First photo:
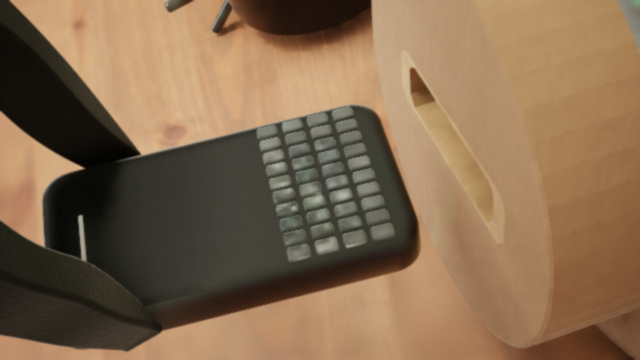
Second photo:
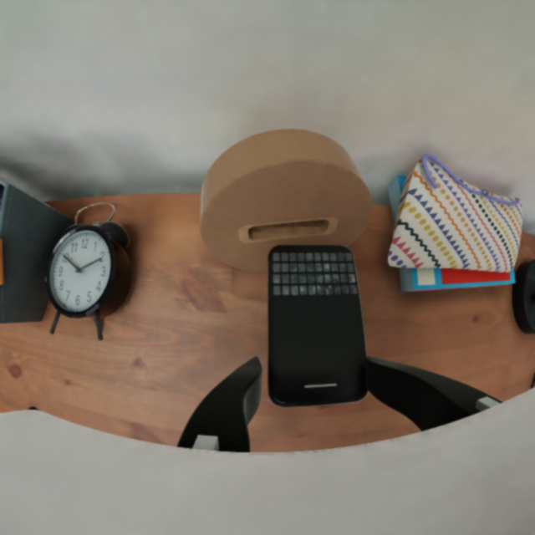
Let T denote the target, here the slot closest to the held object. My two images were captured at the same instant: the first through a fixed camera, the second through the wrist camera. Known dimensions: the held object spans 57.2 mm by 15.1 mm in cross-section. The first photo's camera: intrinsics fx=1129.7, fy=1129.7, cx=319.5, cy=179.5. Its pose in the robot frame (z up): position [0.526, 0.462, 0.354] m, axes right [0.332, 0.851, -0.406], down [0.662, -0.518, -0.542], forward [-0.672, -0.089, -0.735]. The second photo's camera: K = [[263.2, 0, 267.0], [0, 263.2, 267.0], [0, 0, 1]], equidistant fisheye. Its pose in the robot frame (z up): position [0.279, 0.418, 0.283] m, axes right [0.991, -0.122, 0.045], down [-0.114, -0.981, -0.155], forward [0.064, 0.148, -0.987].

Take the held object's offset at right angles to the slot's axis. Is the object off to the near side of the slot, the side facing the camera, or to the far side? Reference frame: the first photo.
near
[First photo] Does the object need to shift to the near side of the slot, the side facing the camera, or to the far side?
far
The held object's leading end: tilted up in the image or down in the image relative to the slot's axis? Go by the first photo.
Down
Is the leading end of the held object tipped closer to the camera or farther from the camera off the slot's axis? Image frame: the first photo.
Closer
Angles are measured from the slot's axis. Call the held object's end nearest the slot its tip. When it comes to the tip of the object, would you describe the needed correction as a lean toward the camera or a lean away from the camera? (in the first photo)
Away
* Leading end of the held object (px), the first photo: (400,177)
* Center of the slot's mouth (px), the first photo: (449,141)
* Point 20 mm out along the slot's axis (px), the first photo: (385,161)
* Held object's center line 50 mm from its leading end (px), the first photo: (226,220)
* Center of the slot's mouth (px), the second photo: (289,230)
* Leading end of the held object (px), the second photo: (310,248)
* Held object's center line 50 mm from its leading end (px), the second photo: (315,320)
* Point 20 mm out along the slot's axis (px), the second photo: (294,253)
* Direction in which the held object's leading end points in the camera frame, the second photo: [0.00, -0.89, 0.45]
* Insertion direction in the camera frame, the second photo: [-0.13, -0.86, 0.48]
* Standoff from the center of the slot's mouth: 20 mm
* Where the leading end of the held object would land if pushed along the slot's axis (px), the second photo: (304,225)
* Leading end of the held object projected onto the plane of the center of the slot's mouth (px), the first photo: (464,156)
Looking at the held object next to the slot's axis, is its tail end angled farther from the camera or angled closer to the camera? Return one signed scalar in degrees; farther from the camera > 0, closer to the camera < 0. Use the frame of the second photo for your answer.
0.9
